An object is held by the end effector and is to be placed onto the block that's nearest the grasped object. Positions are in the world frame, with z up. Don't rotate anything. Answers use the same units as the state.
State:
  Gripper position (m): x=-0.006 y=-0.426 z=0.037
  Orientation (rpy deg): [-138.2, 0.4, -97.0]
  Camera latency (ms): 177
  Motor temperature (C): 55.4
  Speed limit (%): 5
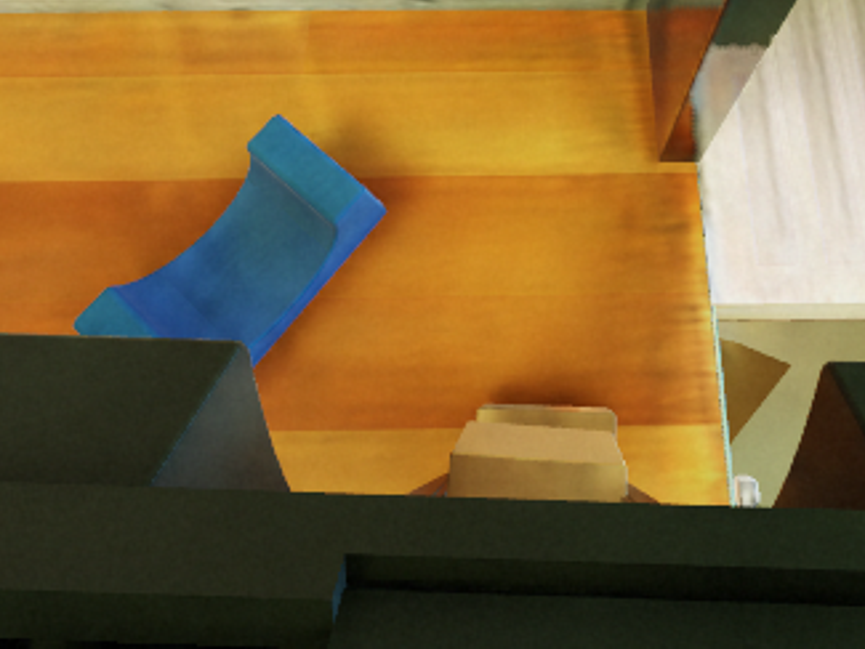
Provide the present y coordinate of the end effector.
-0.426
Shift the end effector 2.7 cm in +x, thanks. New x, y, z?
x=0.021 y=-0.426 z=0.037
